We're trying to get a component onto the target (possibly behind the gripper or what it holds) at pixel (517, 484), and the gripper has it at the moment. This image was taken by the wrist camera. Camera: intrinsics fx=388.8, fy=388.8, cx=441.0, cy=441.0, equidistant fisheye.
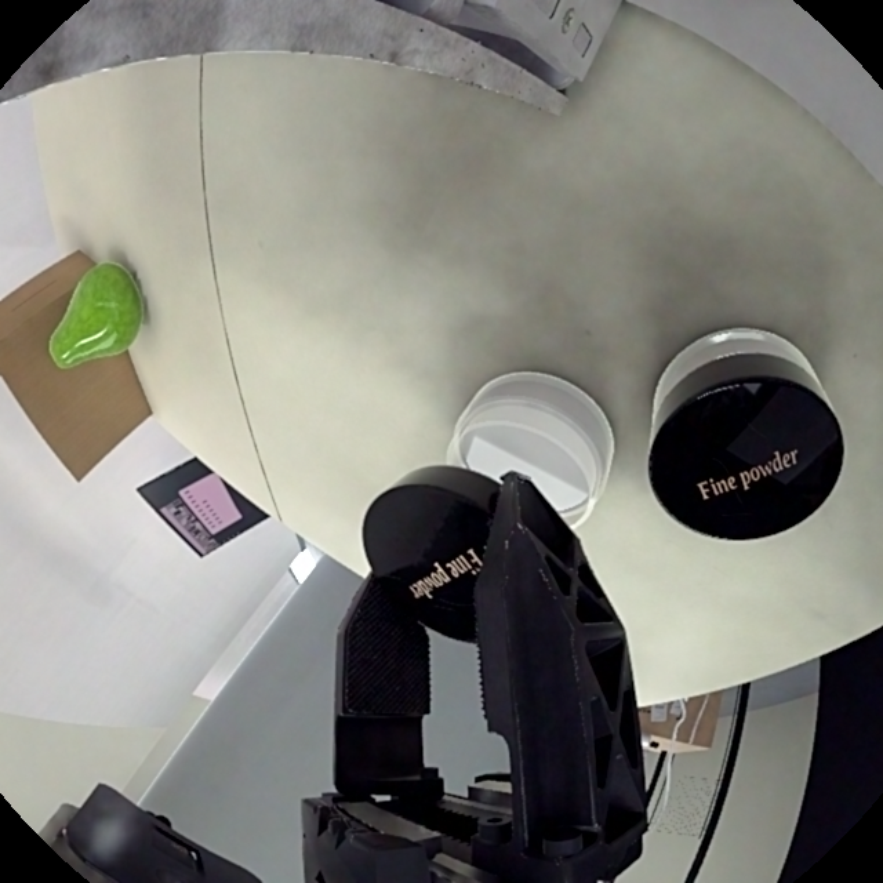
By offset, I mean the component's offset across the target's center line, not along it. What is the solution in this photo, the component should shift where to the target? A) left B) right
B
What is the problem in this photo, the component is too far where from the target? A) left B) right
A
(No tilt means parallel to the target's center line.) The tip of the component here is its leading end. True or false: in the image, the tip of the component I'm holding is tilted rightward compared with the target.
True
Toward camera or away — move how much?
3.5 mm toward the camera.
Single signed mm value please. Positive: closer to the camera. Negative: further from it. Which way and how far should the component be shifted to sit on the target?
3.5
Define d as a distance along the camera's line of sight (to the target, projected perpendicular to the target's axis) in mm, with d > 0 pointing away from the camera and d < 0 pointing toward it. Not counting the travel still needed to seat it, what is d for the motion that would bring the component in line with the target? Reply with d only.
-3.5
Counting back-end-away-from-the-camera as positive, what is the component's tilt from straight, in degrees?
-17 degrees
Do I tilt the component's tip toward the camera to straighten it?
Yes.
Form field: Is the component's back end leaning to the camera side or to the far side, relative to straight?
The back end leans 17° to the camera side.
